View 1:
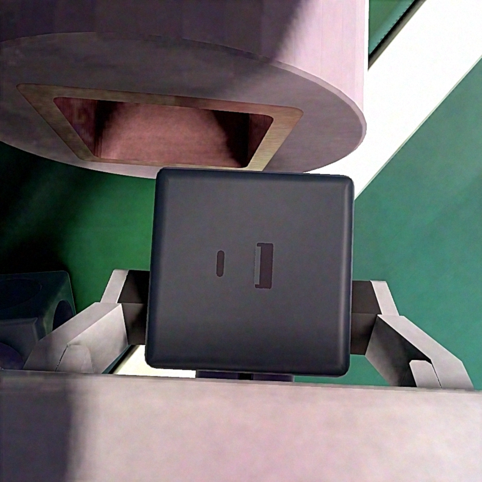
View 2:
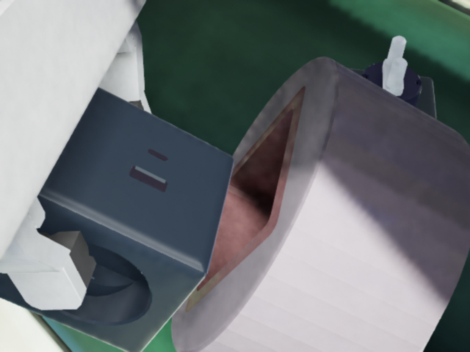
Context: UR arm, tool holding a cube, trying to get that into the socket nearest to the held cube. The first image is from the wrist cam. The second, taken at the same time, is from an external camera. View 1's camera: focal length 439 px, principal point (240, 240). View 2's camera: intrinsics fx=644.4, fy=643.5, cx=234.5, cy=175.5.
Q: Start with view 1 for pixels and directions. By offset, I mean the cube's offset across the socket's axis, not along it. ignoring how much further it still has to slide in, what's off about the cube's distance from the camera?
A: it's too far
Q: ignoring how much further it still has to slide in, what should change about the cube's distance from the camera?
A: make it closer
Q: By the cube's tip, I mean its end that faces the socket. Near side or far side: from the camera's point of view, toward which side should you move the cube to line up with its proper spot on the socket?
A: Near side
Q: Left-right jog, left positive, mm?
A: 28.5 mm
